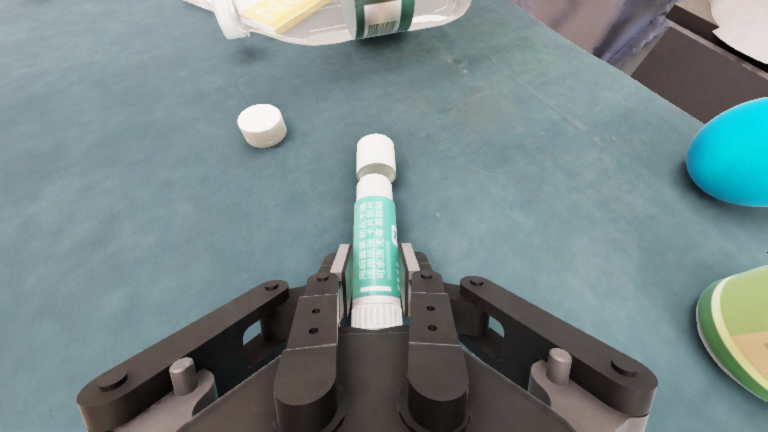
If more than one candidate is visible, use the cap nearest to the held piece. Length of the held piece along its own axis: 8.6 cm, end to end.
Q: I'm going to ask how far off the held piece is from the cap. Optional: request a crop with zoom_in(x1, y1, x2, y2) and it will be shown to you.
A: zoom_in(280, 100, 480, 300)
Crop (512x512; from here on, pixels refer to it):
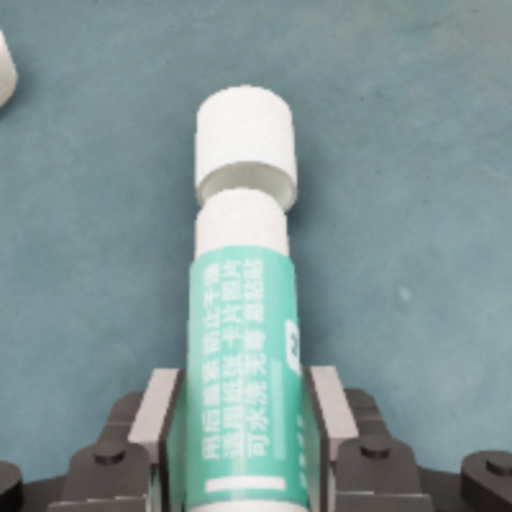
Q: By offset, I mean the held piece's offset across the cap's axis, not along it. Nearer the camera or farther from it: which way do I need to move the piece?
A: Farther from it.
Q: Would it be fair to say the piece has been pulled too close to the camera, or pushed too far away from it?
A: pulled
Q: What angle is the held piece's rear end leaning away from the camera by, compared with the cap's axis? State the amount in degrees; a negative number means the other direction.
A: 2
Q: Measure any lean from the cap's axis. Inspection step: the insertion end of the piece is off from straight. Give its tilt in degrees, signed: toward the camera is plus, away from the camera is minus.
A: 2°
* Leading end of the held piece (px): [241, 211]
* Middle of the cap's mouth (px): [247, 194]
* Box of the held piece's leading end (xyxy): [202, 188, 279, 232]
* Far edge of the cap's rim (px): [247, 221]
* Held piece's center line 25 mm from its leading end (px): [243, 303]
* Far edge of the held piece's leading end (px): [242, 232]
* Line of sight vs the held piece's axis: 55 deg
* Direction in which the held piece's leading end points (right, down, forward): [-0.03, -0.88, 0.47]
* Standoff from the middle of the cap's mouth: 6.6 mm
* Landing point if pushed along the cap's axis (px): [240, 189]
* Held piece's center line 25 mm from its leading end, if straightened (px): [244, 300]
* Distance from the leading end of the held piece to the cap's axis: 2.5 mm
